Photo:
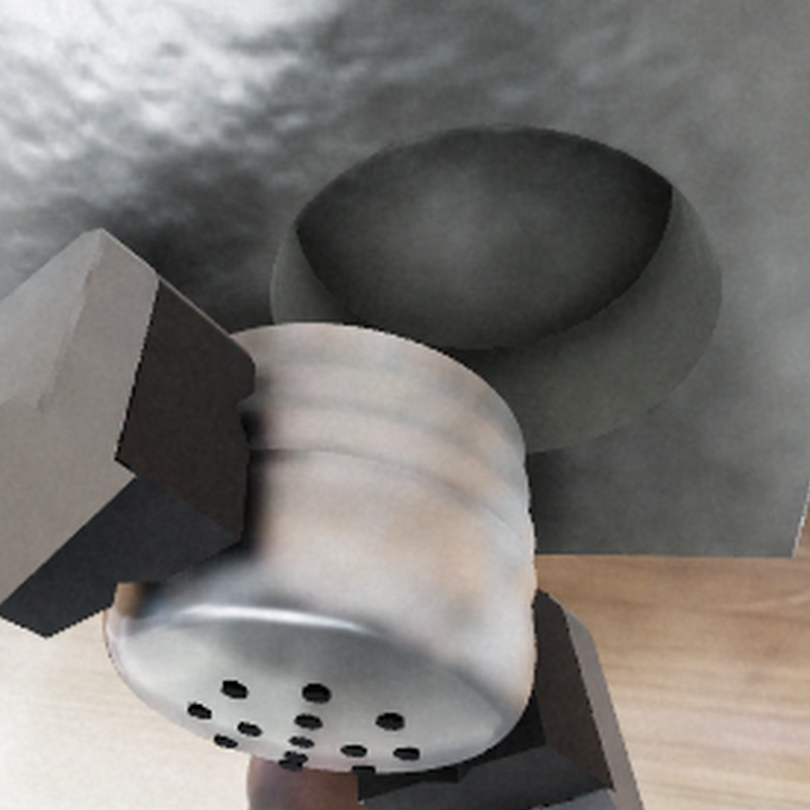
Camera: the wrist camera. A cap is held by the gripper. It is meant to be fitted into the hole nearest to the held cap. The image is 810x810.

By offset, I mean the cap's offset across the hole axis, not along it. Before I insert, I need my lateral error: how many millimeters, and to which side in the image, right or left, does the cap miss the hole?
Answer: 12.1 mm, left
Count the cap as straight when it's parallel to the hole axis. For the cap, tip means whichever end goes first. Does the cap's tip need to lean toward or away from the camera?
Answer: It needs to lean away from the camera.
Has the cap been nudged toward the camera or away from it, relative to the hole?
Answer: Away from it
